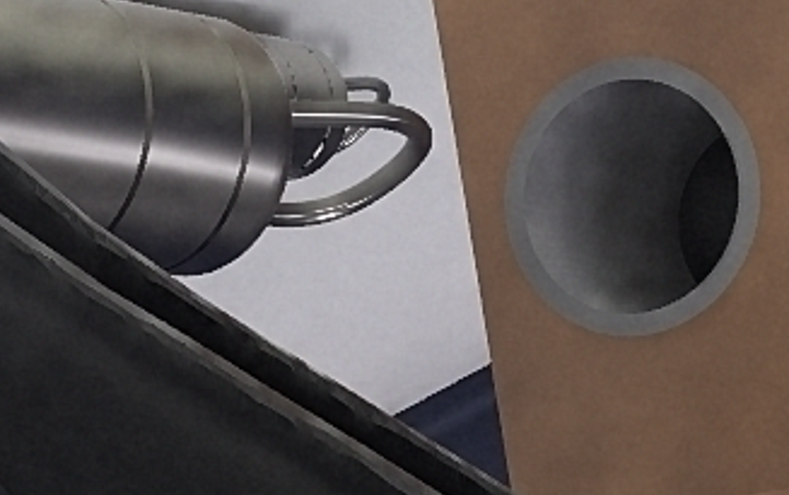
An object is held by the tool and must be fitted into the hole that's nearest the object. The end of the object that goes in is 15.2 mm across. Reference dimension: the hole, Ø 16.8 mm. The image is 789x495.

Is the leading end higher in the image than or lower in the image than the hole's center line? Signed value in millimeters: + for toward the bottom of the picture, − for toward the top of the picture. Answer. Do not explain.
1

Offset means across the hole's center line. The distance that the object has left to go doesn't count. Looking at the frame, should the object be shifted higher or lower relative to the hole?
Higher

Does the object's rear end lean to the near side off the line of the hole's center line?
No

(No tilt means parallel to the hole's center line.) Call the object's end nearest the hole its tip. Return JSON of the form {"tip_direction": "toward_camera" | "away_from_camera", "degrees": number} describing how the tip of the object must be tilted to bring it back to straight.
{"tip_direction": "away_from_camera", "degrees": 13}
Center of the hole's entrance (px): (629, 196)
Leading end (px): (399, 176)
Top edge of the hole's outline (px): (648, 79)
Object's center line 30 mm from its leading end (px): (36, 122)
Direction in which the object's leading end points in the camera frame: [0.72, 0.09, 0.69]
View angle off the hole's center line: 26°
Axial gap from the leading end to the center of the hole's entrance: 31 mm
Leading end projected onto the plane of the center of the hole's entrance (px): (617, 210)
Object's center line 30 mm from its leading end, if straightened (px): (124, 134)
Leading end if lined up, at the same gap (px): (411, 160)
